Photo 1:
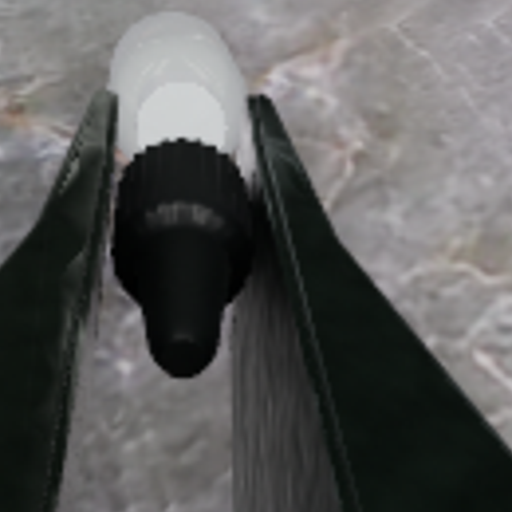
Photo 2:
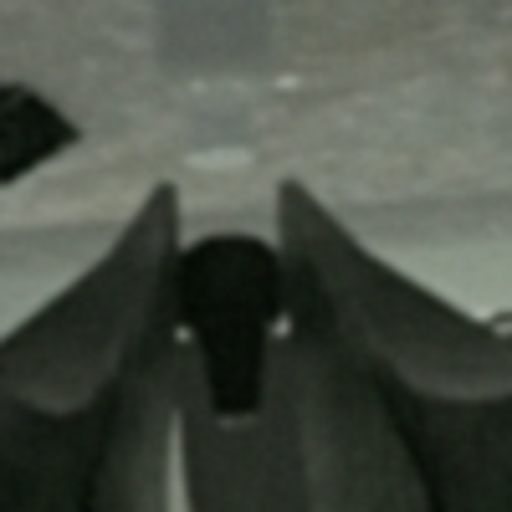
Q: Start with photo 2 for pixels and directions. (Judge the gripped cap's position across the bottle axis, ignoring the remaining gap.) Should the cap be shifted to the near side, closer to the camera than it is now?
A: No
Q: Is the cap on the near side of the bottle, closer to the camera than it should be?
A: Yes
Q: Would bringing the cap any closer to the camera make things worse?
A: Yes
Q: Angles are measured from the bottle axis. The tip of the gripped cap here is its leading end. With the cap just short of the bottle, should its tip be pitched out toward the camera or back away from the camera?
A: Out toward the camera
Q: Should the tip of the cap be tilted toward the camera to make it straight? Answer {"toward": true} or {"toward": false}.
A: {"toward": true}
